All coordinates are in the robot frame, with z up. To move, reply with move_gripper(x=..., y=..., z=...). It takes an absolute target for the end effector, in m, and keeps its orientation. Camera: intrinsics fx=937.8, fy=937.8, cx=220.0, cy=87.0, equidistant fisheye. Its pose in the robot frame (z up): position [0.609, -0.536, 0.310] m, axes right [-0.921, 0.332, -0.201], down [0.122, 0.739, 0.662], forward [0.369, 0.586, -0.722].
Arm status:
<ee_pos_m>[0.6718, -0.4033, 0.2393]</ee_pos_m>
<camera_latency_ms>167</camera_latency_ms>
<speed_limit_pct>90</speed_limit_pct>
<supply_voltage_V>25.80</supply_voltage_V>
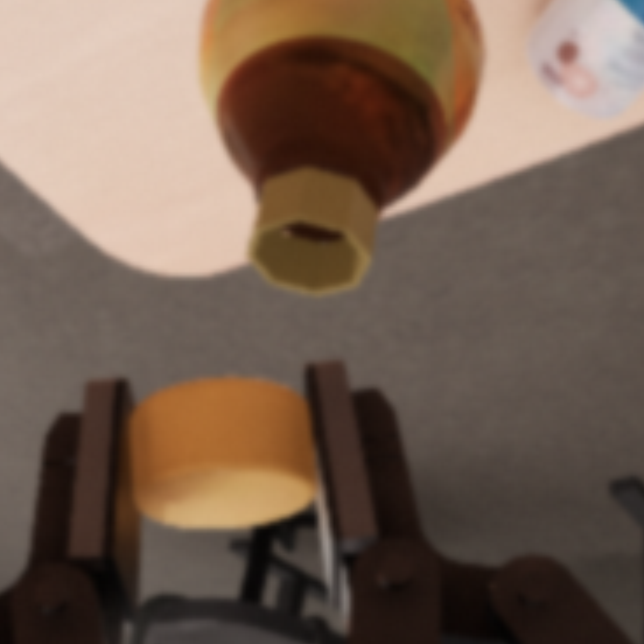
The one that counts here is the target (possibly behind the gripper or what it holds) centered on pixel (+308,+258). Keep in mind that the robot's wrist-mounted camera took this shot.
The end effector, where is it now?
[0.6718, -0.4033, 0.2393]
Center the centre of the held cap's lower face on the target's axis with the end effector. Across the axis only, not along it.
move_gripper(x=0.6640, y=-0.3961, z=0.2393)
